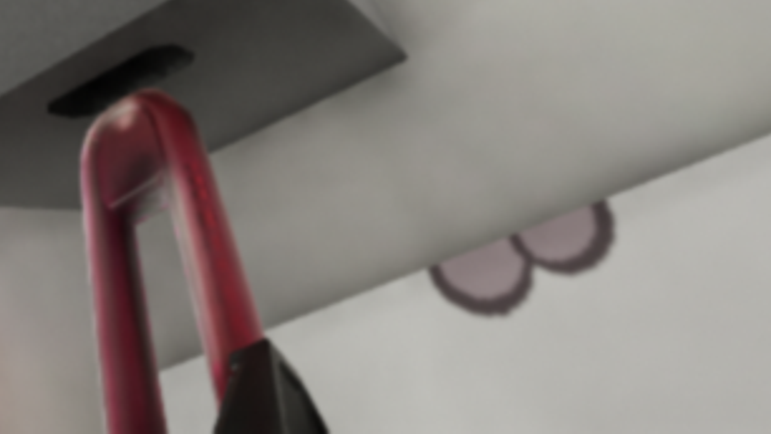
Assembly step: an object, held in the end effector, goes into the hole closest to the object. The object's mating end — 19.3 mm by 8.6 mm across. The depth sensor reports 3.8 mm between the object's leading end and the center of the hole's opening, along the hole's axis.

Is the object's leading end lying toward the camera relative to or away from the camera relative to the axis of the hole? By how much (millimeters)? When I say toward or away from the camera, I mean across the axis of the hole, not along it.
toward, 0.2 mm
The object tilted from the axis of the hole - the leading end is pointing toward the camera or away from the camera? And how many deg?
away, 19 degrees
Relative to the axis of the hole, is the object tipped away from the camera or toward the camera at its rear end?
toward
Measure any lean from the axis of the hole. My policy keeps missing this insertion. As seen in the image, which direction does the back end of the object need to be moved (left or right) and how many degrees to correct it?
Right, 6 degrees
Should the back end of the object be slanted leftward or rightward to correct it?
It should be slanted rightward.
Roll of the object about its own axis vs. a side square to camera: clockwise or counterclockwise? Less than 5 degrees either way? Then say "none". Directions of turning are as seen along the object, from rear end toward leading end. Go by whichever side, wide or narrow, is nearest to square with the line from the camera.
counterclockwise
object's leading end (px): (130, 105)
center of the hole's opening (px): (120, 83)
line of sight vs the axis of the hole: 70 degrees
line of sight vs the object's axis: 53 degrees
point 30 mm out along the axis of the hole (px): (186, 294)
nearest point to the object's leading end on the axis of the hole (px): (128, 106)
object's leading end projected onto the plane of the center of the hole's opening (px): (123, 82)
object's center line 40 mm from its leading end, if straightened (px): (229, 419)
